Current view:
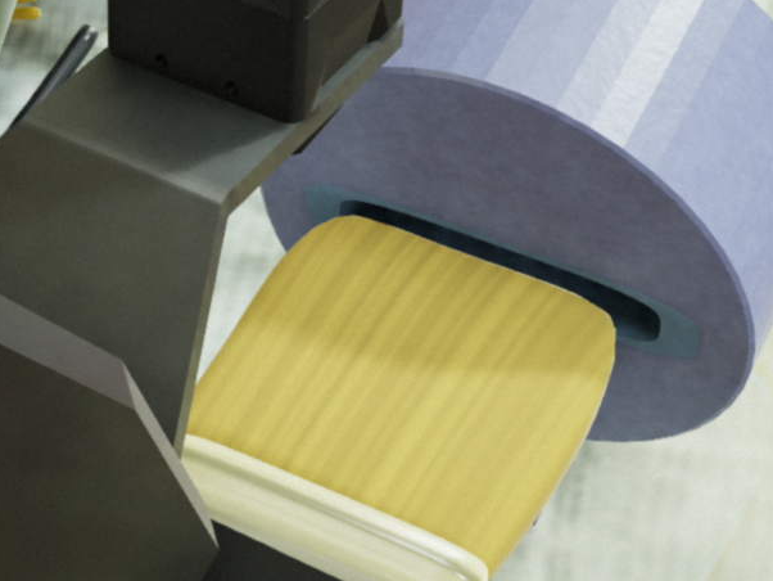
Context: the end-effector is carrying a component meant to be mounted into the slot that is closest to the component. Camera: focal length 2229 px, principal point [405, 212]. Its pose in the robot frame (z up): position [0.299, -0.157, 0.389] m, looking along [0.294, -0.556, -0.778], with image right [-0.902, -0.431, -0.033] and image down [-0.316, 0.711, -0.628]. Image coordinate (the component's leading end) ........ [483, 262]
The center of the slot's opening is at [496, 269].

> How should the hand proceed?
Tilt the component's rear end 3° to the right and 7° away from the viewer, pivoting on its leading end. Shift the component 3 mm to the right and 5 mm away from the viewer. Then push it straight in.
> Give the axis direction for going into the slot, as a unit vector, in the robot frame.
[0.00, -1.00, 0.00]
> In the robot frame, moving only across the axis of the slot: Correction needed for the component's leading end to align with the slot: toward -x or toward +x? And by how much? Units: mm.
-x, 1 mm
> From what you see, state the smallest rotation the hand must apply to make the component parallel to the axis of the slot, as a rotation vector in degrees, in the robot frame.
[-7, 0, 1]
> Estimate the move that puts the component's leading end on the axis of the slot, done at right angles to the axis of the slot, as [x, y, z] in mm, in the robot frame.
[-1.0, 0.0, -5.3]
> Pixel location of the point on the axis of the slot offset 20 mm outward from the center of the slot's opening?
[447, 356]
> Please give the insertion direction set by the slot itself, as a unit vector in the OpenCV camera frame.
[0.43, -0.71, 0.56]
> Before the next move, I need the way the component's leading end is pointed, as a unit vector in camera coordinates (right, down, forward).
[0.44, -0.62, 0.65]
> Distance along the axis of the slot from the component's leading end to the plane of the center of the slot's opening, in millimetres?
3 mm
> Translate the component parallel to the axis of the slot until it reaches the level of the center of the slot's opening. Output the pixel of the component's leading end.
[490, 248]
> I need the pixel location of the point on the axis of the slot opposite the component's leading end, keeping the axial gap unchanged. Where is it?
[488, 283]
